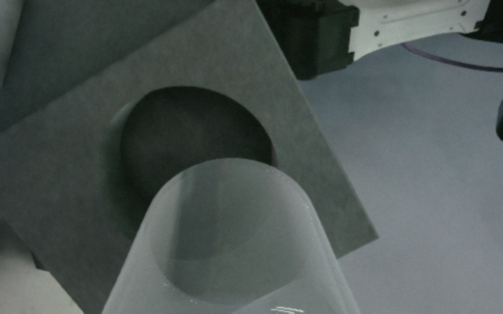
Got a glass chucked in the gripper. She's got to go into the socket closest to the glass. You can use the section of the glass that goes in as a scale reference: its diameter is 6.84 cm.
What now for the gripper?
Swing the glass's tail end 4 degrees to the near side, pivoting on its leading end. Shift the glass 21.6 mm left and 17.6 mm to the near side. Then push it straight in.
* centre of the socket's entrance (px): (187, 178)
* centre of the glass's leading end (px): (232, 239)
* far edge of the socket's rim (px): (174, 258)
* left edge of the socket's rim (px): (93, 162)
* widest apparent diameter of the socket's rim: 186 px
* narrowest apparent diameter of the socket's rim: 172 px
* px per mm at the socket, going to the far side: 2.3
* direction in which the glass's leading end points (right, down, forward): [-0.05, -0.35, 0.94]
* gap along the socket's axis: 10.6 mm
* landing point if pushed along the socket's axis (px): (232, 226)
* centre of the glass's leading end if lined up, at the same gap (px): (183, 188)
